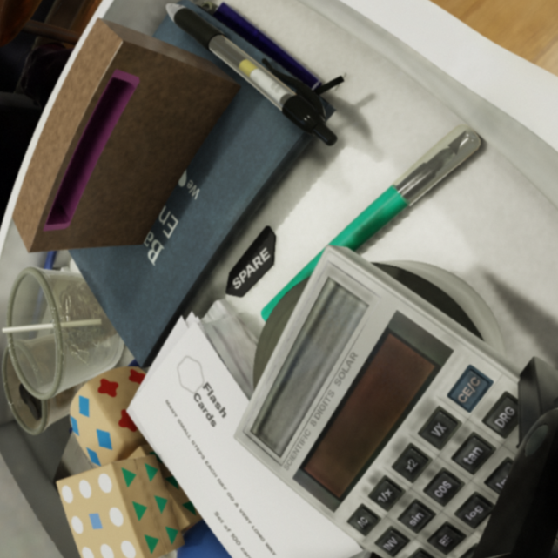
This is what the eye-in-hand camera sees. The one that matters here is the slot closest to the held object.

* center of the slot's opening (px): (86, 156)
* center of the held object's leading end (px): (282, 349)
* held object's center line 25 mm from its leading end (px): (349, 402)
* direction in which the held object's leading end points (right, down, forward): [-0.78, -0.58, 0.25]
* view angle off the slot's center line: 42°
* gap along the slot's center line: 116.3 mm
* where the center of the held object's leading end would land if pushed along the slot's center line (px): (106, 130)
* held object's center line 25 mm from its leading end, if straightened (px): (339, 414)
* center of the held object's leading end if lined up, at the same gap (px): (252, 379)

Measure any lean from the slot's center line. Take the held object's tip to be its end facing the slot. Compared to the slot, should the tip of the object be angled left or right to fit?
Right.

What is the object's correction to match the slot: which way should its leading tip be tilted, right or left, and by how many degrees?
Right, 9 degrees

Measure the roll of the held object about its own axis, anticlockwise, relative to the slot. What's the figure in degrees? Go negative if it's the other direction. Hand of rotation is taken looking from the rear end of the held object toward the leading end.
2

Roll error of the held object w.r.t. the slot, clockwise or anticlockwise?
anticlockwise

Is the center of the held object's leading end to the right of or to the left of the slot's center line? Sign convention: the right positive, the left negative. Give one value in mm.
12.8

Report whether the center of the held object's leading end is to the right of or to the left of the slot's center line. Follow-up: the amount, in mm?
12.8 mm right

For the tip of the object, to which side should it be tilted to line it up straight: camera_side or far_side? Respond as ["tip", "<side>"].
["tip", "camera_side"]

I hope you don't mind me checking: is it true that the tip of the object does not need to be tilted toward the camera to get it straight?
No

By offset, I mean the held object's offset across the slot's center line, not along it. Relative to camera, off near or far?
Near

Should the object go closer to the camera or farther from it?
Farther
